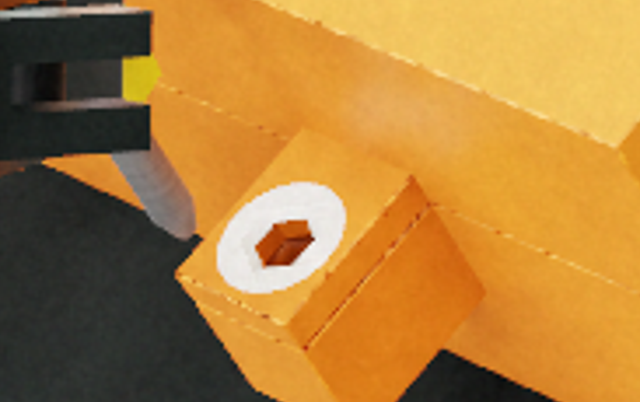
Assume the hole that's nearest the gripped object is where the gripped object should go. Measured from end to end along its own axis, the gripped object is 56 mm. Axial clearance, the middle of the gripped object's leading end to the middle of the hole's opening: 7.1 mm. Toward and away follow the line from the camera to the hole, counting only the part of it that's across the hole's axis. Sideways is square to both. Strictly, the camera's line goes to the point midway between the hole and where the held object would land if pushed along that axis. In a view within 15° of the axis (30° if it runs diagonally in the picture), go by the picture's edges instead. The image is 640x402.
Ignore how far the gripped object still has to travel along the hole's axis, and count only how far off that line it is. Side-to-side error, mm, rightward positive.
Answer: -7.8 mm
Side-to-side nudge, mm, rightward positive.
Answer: 7.8 mm
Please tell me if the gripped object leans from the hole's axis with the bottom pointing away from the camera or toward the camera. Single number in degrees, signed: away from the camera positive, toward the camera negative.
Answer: -1
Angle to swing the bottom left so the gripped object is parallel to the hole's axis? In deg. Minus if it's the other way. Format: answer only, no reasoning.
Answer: -1
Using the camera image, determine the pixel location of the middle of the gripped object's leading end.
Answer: (188, 232)
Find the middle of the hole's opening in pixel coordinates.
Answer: (280, 237)
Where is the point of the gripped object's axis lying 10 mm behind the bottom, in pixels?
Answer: (148, 171)
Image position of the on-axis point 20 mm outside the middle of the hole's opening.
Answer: (201, 119)
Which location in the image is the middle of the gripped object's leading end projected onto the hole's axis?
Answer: (253, 196)
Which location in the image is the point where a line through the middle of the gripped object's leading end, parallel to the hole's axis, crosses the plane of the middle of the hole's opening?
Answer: (216, 273)
